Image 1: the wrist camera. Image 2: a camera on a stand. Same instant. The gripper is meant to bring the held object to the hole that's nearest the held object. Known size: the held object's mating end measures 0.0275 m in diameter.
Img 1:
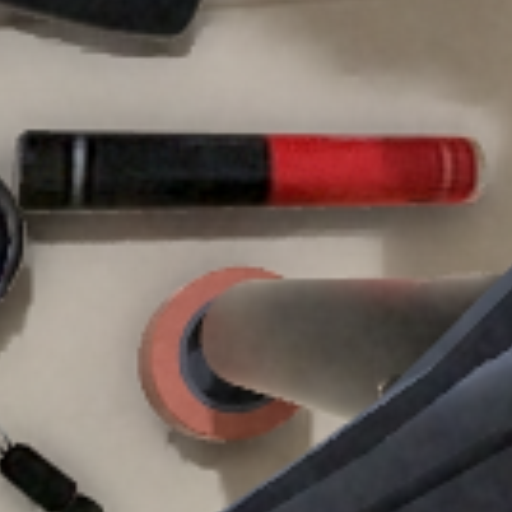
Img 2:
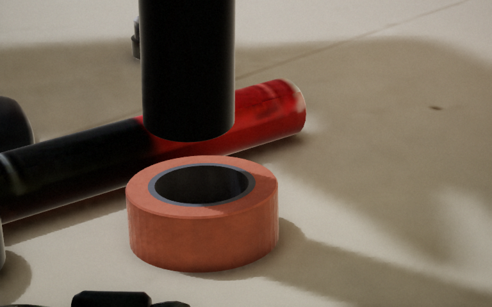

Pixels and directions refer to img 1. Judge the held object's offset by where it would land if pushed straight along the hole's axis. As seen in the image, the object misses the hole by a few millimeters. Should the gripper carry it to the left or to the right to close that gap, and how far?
To the right, 1.5 mm

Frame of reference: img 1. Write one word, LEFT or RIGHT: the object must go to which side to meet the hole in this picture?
RIGHT

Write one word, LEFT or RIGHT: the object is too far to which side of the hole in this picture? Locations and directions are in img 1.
LEFT

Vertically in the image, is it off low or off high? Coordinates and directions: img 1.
High

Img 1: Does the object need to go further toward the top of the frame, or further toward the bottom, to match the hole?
Further toward the bottom

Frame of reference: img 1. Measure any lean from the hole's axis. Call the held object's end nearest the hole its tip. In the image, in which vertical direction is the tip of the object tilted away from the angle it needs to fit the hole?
Up

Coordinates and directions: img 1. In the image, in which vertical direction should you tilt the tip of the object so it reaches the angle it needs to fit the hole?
Down
